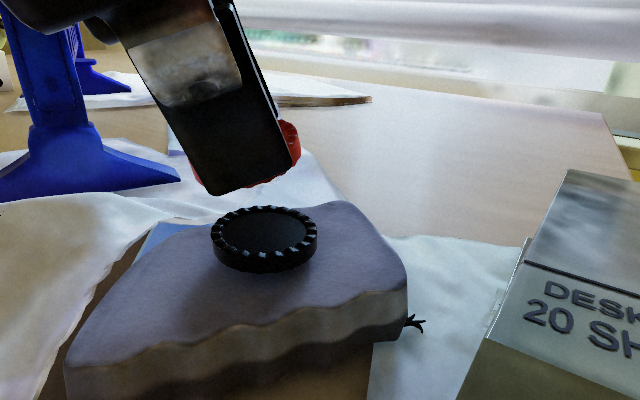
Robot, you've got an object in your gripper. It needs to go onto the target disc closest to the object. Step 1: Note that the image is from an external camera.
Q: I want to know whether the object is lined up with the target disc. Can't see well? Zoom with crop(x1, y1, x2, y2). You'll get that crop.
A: crop(130, 0, 380, 250)
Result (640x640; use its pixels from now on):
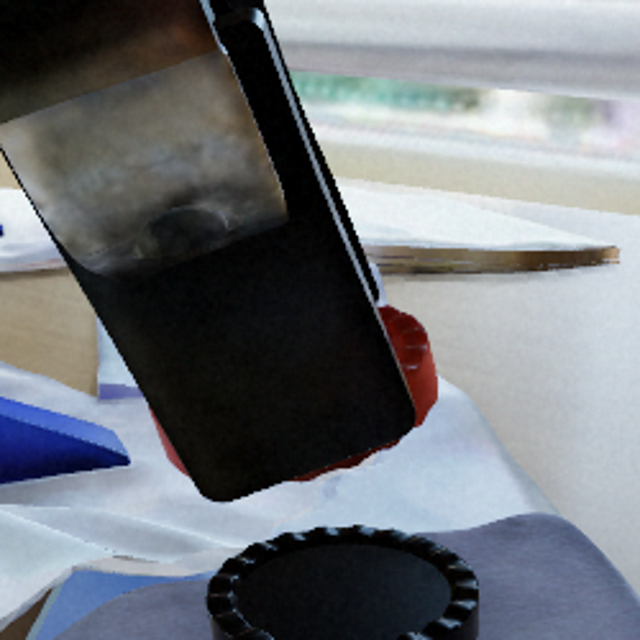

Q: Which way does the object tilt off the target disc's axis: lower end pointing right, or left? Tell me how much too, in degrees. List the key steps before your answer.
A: Lower end at [303, 411]
10 mm back along its center line: [281, 329]
If it were straight, that would be at [300, 323]
The difference has a component of 19.3 px left
At about 9.48 px/mm, that's 19.3 / 9.48 = 2.0 mm
Its top leans asin(2.0 / 10) = 12° that way, so its lower end points right
=> Right, 12°

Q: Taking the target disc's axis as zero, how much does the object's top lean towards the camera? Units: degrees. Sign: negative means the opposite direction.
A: 7

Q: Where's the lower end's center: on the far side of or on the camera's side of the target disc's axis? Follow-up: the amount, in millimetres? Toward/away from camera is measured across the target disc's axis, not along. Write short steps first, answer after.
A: Lower end at [303, 411], target disc at [344, 582]
Gap along the axis ≈ 19.0 mm
Pushed straight on, it lands at [308, 560]
Its miss has a component of 22.3 px away from the camera
Scale that way ≈ 4.07 px/mm
Offset = 22.3 / 4.07 = 5.5 mm
=> Far side, 5.5 mm
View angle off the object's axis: 64°
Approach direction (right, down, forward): [-0.05, 0.90, 0.43]
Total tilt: 14°
